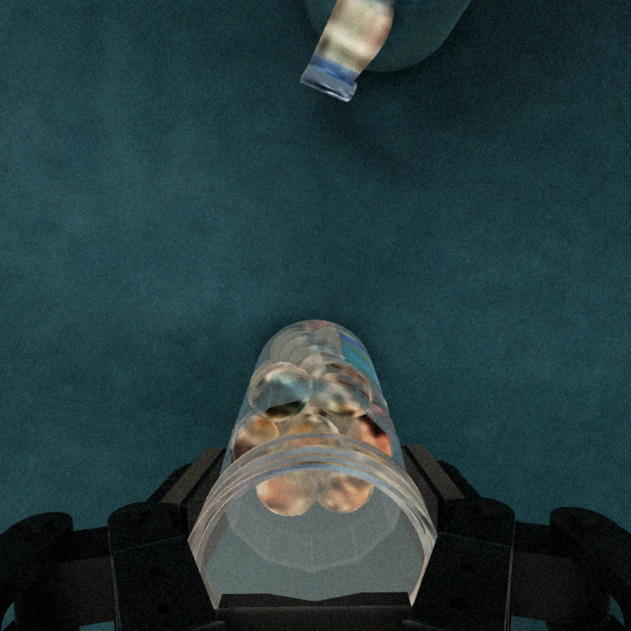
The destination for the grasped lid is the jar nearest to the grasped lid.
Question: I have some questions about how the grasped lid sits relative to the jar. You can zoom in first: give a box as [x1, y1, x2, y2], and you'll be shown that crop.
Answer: [120, 281, 470, 631]
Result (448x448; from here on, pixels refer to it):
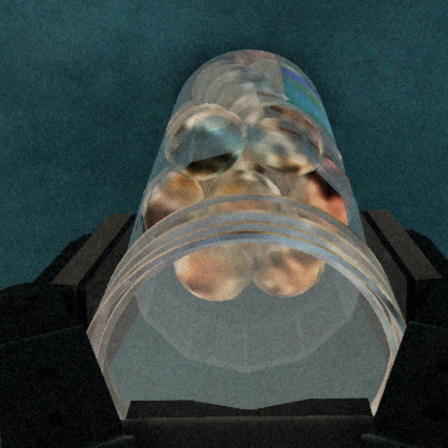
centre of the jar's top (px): [248, 259]
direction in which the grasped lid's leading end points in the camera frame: [-0.02, -0.10, 0.99]
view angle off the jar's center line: 26°
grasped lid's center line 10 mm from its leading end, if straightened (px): [250, 371]
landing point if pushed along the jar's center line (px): [247, 301]
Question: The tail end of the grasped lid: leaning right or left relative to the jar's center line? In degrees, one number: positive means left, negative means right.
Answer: 0
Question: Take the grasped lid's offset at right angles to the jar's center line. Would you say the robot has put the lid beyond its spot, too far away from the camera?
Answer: Yes
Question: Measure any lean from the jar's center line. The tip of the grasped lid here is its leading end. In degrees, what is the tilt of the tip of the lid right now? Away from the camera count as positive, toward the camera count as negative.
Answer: +2°
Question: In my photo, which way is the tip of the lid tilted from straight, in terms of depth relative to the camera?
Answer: Away from the camera
